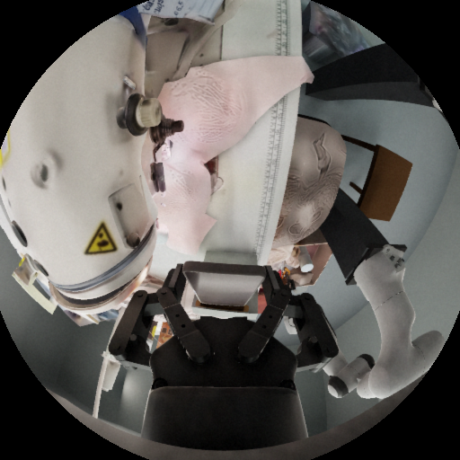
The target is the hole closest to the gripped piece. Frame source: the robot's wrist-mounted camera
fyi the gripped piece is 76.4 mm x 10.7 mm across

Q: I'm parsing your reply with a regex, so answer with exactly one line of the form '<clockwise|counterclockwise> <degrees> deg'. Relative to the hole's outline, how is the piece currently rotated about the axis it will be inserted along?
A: counterclockwise 3 deg
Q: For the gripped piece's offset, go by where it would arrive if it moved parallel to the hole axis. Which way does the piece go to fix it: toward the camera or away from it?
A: Toward the camera, 3.9 mm.
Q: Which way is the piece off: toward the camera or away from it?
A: Away from the camera, 3.9 mm.
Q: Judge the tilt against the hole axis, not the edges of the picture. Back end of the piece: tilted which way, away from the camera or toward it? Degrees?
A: Toward the camera, 17°
